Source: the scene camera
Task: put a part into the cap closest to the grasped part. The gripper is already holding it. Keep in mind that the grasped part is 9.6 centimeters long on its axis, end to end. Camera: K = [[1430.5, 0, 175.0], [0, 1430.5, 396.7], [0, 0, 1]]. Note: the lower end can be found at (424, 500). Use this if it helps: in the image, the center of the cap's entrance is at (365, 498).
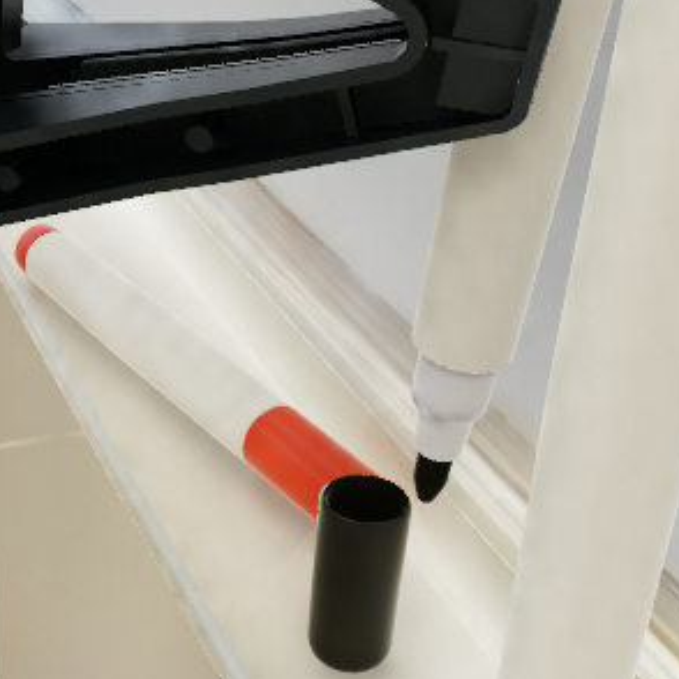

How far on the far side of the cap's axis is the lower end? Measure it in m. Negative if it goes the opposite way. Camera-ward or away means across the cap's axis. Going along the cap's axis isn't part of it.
-0.003
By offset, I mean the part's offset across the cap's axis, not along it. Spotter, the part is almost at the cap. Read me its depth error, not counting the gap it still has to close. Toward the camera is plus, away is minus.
+3 mm
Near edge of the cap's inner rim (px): (362, 521)
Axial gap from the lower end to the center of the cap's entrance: 0.003 m
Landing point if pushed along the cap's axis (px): (422, 519)
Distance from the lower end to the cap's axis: 0.007 m
